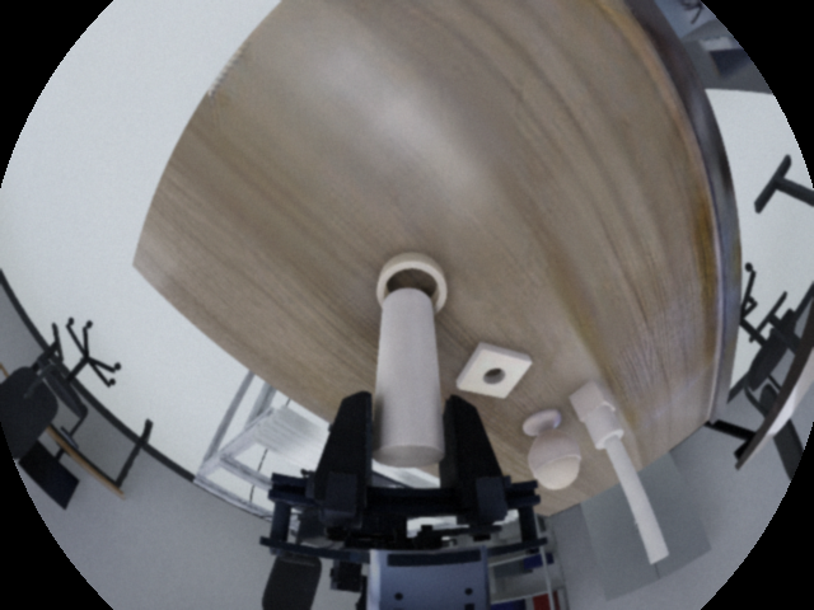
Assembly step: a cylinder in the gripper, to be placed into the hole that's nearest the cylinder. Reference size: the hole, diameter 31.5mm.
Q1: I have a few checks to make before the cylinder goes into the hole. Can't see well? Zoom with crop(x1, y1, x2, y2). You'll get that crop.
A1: crop(260, 180, 580, 500)
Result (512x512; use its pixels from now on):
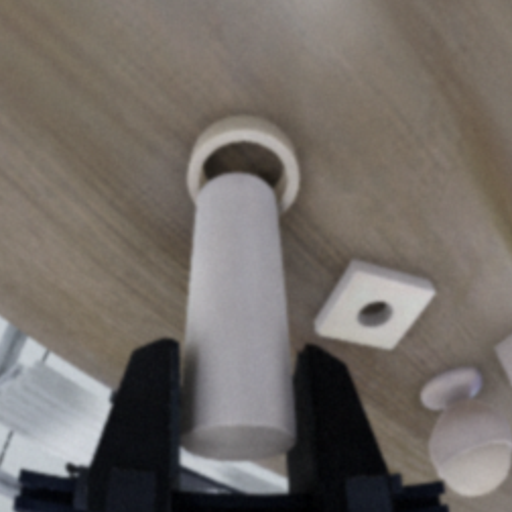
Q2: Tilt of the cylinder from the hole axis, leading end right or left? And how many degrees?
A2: left, 1°
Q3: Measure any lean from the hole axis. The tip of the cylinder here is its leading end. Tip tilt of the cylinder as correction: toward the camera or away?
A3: As correction, the tip should be tilted 9° away from the camera.
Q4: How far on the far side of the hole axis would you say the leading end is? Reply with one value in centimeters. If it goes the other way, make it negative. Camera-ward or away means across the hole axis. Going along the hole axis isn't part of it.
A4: 0.77
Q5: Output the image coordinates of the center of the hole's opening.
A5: x=243, y=182
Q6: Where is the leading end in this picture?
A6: x=236, y=204
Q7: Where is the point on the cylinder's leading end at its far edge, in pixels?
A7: x=236, y=232
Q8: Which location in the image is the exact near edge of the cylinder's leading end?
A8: x=236, y=172
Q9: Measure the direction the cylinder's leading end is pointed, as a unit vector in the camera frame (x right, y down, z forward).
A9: [-0.01, -0.65, 0.76]
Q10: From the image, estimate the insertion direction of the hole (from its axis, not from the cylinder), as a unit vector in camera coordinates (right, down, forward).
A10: [0.01, -0.52, 0.86]
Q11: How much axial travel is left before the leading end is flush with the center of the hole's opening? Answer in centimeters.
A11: 0.25 cm
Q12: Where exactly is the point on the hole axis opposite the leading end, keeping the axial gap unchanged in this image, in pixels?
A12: x=243, y=185
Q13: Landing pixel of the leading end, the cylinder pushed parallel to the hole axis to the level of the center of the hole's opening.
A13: x=236, y=200
